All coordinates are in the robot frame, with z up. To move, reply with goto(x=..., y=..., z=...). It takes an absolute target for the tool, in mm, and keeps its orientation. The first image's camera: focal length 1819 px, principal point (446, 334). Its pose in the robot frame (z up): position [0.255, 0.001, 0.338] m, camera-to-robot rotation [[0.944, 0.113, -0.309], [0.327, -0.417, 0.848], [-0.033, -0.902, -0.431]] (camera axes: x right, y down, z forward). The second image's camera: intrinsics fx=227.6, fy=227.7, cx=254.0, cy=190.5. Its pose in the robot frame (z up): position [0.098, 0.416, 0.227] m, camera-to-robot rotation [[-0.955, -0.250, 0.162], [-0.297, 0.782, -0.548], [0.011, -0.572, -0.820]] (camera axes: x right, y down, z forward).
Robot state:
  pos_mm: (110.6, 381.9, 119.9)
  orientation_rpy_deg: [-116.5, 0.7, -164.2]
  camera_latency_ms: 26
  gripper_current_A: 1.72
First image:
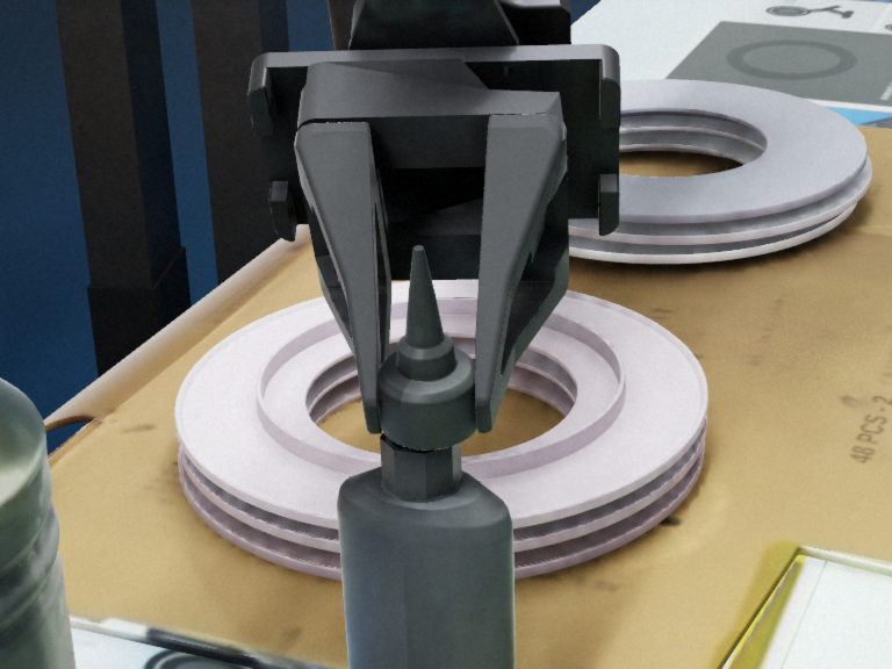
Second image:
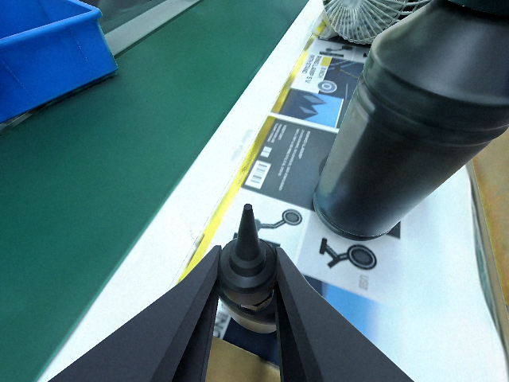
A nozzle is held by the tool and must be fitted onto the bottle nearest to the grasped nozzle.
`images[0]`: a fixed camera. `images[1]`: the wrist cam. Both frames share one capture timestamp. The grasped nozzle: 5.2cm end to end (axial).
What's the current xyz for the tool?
(110.6, 381.9, 119.9)

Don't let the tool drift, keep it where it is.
goto(x=110.6, y=381.9, z=119.9)

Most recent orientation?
[-116.5, 0.7, -164.2]

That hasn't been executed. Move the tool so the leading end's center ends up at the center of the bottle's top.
goto(x=107.2, y=382.8, z=114.9)
